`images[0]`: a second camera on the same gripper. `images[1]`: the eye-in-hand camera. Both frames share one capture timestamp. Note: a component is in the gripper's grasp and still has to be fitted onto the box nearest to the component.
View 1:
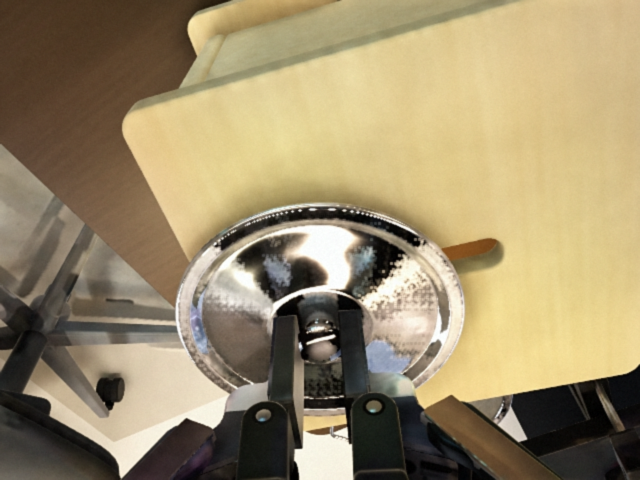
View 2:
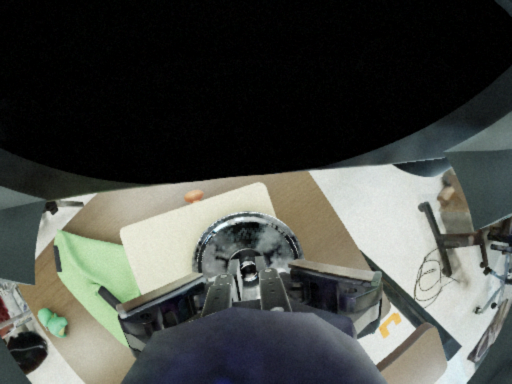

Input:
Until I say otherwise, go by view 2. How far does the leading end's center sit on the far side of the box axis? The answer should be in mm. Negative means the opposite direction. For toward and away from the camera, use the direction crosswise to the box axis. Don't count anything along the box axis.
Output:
-25.6
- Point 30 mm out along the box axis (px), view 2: (207, 298)
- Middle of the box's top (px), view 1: (419, 265)
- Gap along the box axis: 7.5 mm
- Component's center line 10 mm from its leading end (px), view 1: (320, 342)
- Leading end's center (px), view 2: (248, 267)

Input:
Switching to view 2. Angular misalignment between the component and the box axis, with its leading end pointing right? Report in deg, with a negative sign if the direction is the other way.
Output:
1
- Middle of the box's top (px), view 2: (212, 285)

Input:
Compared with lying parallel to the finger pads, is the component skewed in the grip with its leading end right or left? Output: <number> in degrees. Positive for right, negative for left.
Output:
-1

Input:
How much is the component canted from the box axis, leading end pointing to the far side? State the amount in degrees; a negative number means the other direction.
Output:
1
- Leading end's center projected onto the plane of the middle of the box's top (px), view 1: (320, 306)

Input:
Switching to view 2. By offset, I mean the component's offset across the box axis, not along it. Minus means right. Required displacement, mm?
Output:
28.0 mm

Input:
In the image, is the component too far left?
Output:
No
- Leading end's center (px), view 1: (320, 321)
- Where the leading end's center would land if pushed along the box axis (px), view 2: (248, 265)
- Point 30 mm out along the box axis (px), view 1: (434, 328)

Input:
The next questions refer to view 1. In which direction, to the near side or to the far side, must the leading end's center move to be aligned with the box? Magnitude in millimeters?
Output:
Near side, 13.7 mm
